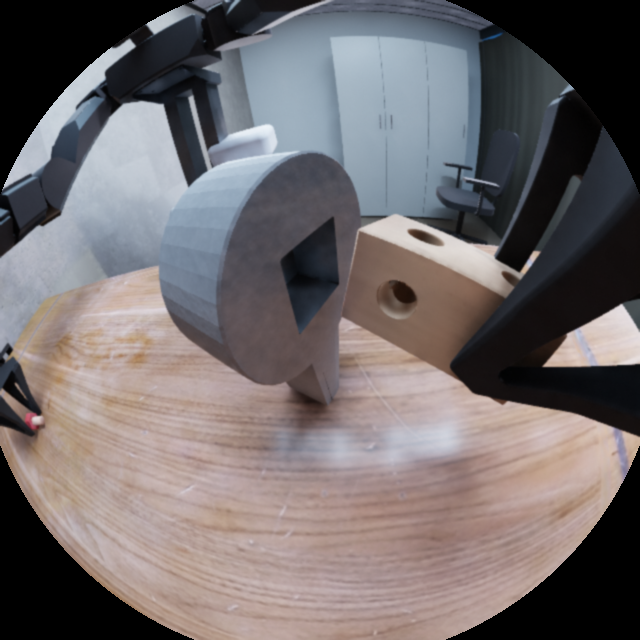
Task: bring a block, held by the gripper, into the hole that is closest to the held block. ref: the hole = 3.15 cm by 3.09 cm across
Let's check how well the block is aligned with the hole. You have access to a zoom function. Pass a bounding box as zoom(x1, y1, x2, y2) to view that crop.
zoom(220, 100, 560, 440)
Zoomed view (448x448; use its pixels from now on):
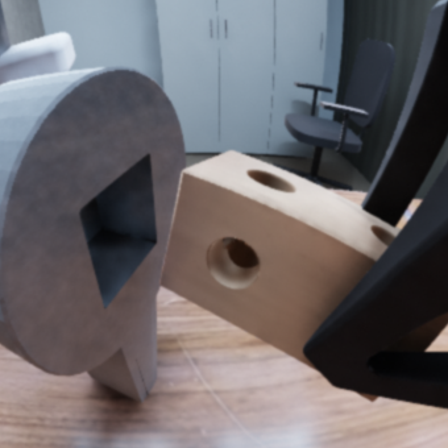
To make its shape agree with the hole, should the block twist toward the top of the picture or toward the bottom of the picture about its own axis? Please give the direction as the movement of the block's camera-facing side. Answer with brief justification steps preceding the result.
Across its leading end, its midline runs from (185, 260) to (209, 156)
Matched to the hole, that would run from (190, 254) to (204, 160)
So it's rolled about 11° toward the top of the picture
So: down
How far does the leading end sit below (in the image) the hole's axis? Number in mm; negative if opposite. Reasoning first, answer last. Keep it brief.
Leading end at (196, 212), hole at (127, 230)
Gap along the axis ≈ 15.9 mm
Pushed straight in, it lands at (141, 200)
Its miss has a component of 32.5 px toward the top of the picture
Scale that way ≈ 3.72 px/mm
Offset = 32.5 / 3.72 = 8.7 mm
So: -8.7
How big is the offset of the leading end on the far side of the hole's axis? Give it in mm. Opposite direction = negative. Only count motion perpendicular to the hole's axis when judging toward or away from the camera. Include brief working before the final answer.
Leading end at (196, 212), hole at (127, 230)
Gap along the axis ≈ 15.9 mm
Pushed straight in, it lands at (141, 200)
Its miss has a component of 7.3 px to the far side
Scale that way ≈ 1.74 px/mm
Offset = 7.3 / 1.74 = 4.2 mm
So: 4.2
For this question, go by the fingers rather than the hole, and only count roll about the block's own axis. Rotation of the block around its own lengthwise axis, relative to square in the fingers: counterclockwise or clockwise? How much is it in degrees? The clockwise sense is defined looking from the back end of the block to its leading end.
13 deg clockwise
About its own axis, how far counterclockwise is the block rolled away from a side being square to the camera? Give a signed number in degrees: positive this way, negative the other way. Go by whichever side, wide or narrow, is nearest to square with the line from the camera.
27
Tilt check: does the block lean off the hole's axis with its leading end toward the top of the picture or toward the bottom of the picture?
up
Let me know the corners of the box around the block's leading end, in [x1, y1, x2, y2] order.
[157, 149, 230, 285]
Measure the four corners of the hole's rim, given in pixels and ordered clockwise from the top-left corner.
(78, 211), (149, 152), (157, 242), (105, 309)
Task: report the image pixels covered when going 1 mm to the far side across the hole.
1.8
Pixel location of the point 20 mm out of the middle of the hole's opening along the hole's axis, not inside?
(199, 249)
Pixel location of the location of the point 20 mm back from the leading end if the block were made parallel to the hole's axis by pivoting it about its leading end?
(274, 233)
